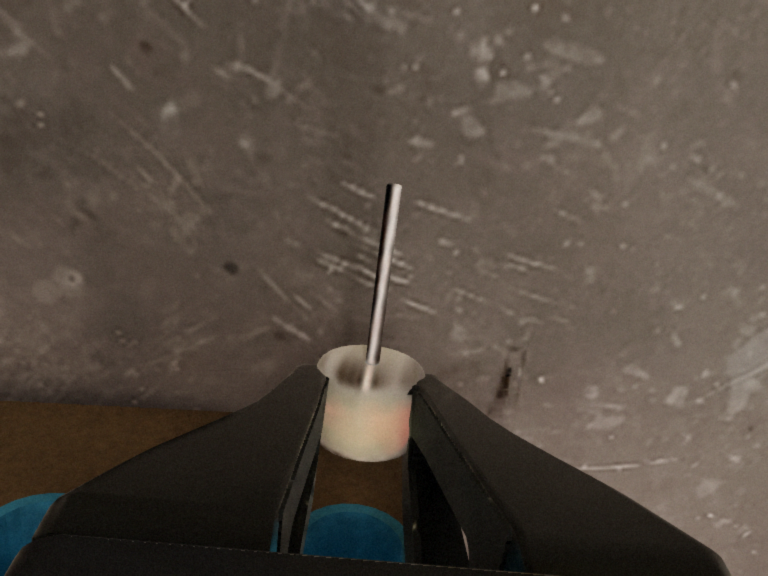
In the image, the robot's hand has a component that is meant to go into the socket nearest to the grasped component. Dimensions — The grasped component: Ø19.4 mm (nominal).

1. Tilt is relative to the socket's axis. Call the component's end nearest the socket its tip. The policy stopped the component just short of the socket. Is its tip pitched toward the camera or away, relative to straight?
Its tip is pitched toward the camera.
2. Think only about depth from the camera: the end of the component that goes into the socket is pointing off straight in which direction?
Toward the camera
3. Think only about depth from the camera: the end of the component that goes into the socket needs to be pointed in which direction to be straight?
Away from the camera
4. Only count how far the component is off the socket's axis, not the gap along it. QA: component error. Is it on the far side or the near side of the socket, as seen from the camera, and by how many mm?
Far side, 1.7 mm
